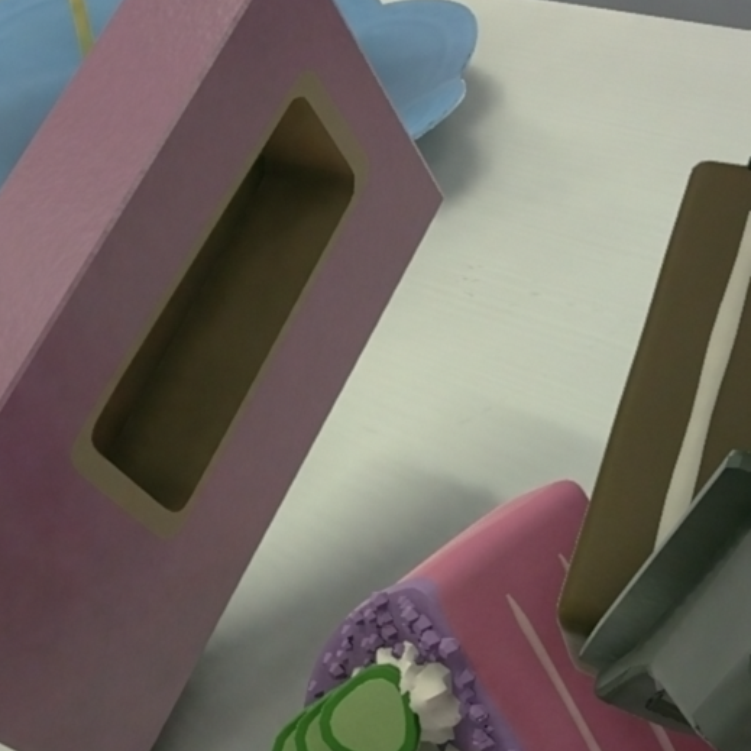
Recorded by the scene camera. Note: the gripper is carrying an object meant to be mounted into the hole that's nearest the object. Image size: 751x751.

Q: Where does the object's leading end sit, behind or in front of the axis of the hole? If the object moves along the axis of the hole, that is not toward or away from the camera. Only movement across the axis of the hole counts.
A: In front
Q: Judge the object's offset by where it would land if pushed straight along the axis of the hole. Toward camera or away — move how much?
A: 5 mm away from the camera.
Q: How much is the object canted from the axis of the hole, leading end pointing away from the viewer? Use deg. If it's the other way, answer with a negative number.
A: -10
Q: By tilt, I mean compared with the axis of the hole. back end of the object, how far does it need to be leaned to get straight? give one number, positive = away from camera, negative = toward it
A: -10°
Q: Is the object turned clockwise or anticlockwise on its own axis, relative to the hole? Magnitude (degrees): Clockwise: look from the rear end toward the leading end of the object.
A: 1 degree anticlockwise
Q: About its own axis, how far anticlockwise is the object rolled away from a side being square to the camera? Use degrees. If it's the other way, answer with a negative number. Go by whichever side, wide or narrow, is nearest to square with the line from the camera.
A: -22
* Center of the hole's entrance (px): (235, 301)
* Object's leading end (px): (629, 409)
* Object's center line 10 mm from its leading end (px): (707, 427)
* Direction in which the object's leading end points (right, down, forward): [-0.88, -0.22, 0.42]
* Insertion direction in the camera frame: [-0.79, -0.24, 0.57]
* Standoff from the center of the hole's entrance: 70 mm
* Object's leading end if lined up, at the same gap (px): (642, 415)
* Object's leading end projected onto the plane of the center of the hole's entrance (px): (218, 295)
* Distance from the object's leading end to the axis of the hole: 5 mm
